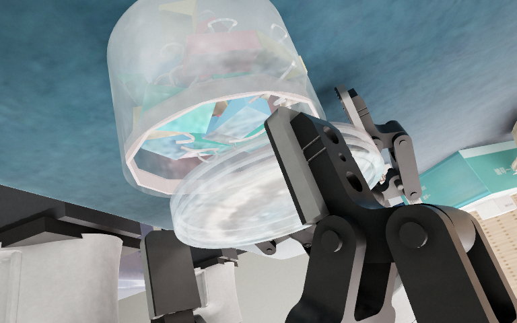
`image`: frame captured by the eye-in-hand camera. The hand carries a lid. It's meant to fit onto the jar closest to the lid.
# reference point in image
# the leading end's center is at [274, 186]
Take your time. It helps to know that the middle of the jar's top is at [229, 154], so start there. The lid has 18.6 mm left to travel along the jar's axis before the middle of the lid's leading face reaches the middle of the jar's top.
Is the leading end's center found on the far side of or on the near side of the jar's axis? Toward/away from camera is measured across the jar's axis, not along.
far side
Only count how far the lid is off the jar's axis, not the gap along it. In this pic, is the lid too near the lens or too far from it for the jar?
Too far
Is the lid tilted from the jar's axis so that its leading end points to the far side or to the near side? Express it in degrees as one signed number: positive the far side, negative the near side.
4
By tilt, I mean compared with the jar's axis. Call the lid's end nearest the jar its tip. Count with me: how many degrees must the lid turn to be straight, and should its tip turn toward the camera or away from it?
4 degrees, toward the camera.
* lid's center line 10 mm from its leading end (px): [281, 204]
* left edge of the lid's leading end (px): [176, 218]
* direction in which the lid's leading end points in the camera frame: [-0.29, -0.84, 0.46]
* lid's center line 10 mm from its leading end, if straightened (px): [281, 204]
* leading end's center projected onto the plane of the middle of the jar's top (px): [263, 153]
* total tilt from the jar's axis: 4 degrees
